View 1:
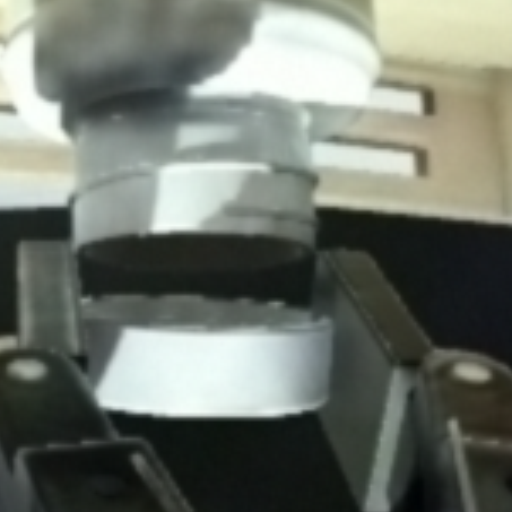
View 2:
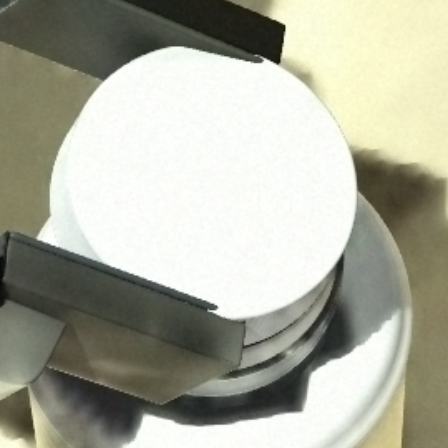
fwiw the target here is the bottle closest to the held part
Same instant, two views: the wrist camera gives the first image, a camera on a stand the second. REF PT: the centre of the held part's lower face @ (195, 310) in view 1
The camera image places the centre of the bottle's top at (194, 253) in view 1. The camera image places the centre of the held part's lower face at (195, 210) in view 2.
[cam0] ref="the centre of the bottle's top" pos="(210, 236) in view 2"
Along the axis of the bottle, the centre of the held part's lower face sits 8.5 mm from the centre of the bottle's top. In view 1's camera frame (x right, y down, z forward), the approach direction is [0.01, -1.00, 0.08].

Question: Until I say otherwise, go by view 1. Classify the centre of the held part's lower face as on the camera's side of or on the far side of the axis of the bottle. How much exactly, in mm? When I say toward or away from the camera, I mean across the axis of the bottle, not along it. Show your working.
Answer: View 1: leading end at (195, 310), bottle at (194, 253)
View 2: leading end at (195, 210), bottle at (210, 236)
Let g be the gap along the axis, d the offset away from view 1's camera, and s the offset to the right in view 1
s ≈ 0.1 mm
In view 1 it looks 8.1 mm out along the axis: 0.99 g + 0.17 d = 8.1
In view 2 it looks -1.8 mm across the axis (right is positive): 1.0 d = -1.8
Solving: g = 8.5 mm, d = -1.8 mm
Answer: camera's side, 1.8 mm
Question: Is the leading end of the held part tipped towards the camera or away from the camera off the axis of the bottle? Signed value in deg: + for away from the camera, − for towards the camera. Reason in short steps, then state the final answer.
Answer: If it were straight, the held part would be seen about 83° from end-on
It's seen about 96° from end-on
Its rear end leans 96 - 83 = 13° away from the camera, so its leading end points towards the camera
Answer: -13
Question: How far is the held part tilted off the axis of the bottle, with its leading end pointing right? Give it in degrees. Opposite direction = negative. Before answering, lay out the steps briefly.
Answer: Leading end at (195, 310)
10 mm back along its center line: (192, 380)
If it were straight, that would be at (195, 381)
The difference has a component of 3.0 px left
At about 7.05 px/mm, that's 3.0 / 7.05 = 0.4 mm
Its rear end leans asin(0.4 / 10) = 2° that way, so its leading end points right
Answer: +2
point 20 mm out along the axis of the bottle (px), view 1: (194, 392)
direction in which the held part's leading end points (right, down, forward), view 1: [0.02, -0.99, -0.16]
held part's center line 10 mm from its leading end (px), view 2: (212, 182)
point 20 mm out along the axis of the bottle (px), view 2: (207, 174)
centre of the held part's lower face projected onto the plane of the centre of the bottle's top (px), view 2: (197, 236)
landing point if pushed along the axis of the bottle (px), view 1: (195, 250)
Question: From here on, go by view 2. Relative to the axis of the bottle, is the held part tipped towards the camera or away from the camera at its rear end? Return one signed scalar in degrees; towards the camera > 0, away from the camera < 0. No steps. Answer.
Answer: +3
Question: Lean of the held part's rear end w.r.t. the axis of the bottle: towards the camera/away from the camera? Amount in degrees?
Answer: towards, 3°
